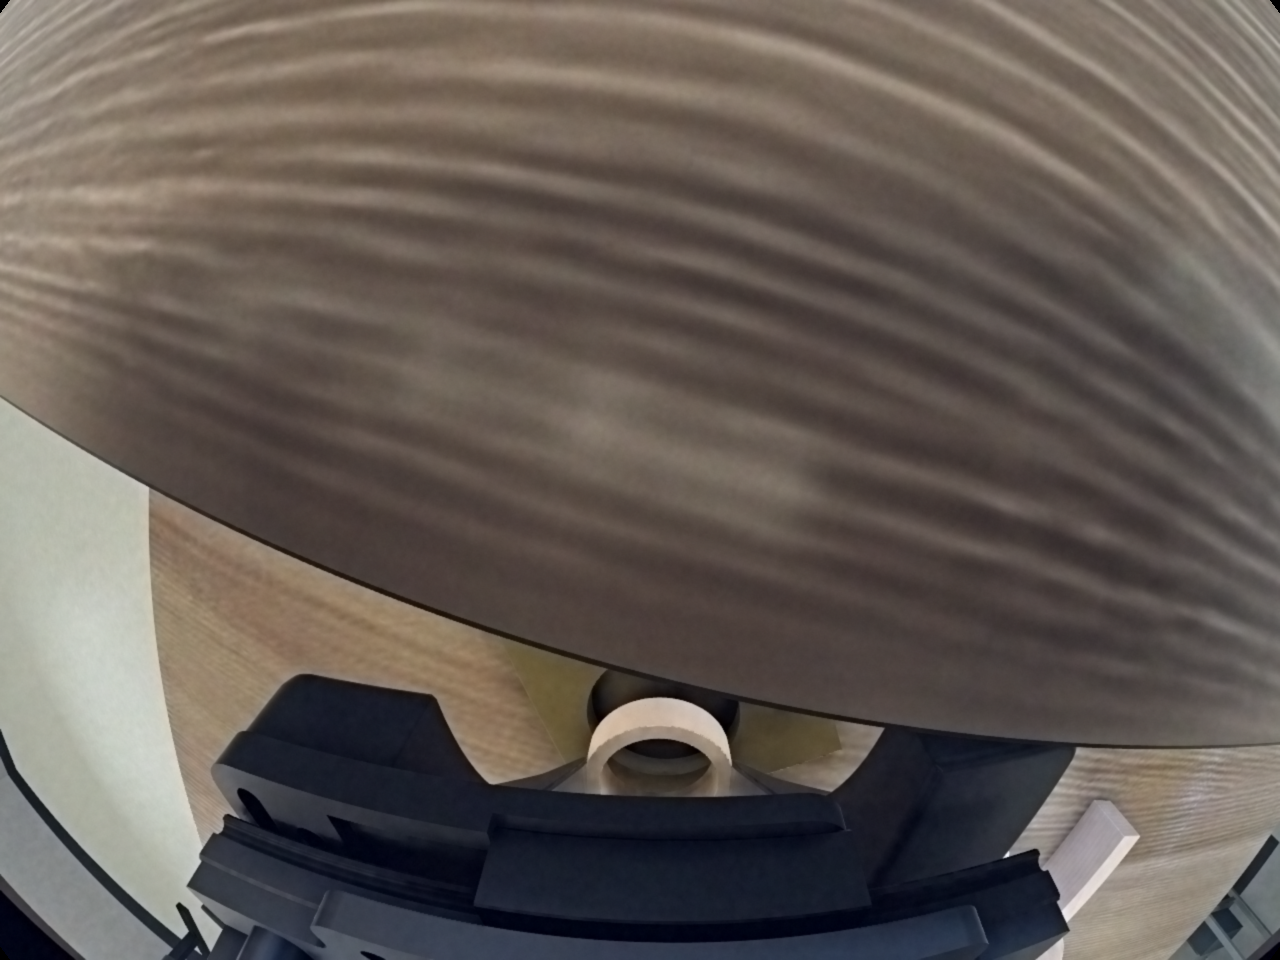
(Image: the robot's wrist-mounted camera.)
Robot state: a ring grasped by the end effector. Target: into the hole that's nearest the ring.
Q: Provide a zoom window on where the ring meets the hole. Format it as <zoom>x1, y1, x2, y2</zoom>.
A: <zoom>480, 620, 750, 890</zoom>
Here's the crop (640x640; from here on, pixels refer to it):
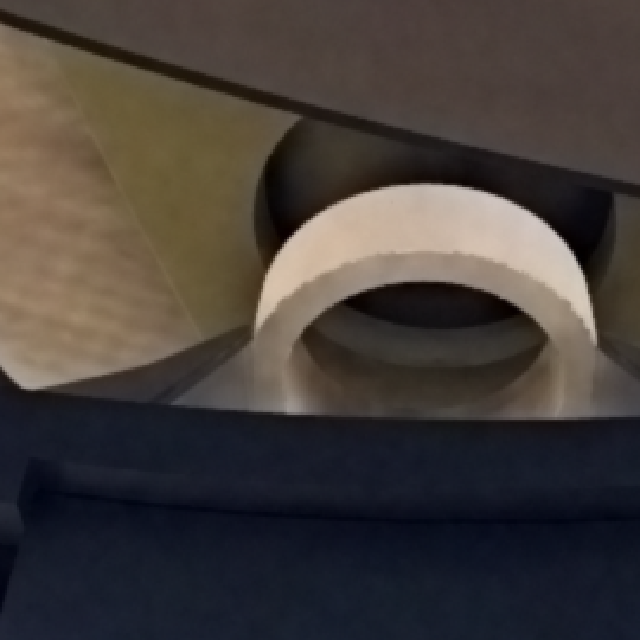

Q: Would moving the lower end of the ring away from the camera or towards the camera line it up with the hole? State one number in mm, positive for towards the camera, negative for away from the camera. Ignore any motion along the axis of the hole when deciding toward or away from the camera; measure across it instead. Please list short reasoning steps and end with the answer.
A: Leading end at (424, 316), hole at (433, 232)
Gap along the axis ≈ 5.3 mm
Pushed straight in, it lands at (427, 292)
Its miss has a component of 60.4 px away from the camera
Scale that way ≈ 6.13 px/mm
Offset = 60.4 / 6.13 = 9.9 mm
So: +9.9

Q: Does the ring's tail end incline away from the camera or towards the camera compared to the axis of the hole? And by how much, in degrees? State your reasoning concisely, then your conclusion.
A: Leading end at (424, 316)
10 mm back along its center line: (423, 363)
If it were straight, that would be at (419, 364)
The difference has a component of 0.6 px towards the camera
At about 6.1 px/mm, that's 0.6 / 6.1 = 0.1 mm
Its tail end leans asin(0.1 / 10) = 1° that way, so its leading end points away from the camera
So: towards, 1 degree

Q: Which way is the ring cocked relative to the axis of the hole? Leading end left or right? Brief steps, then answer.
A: Leading end at (424, 316)
10 mm back along its center line: (423, 363)
If it were straight, that would be at (419, 364)
The difference has a component of 4.7 px right
At about 8.3 px/mm, that's 4.7 / 8.3 = 0.6 mm
Its tail end leans asin(0.6 / 10) = 3° that way, so its leading end points left
So: left
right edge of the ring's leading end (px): (587, 323)
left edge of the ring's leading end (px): (260, 301)
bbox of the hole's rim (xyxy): [254, 74, 616, 368]
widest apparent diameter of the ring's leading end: 327 px
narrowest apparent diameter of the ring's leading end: 249 px
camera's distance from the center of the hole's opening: 17.0 cm
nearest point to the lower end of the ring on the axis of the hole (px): (430, 255)
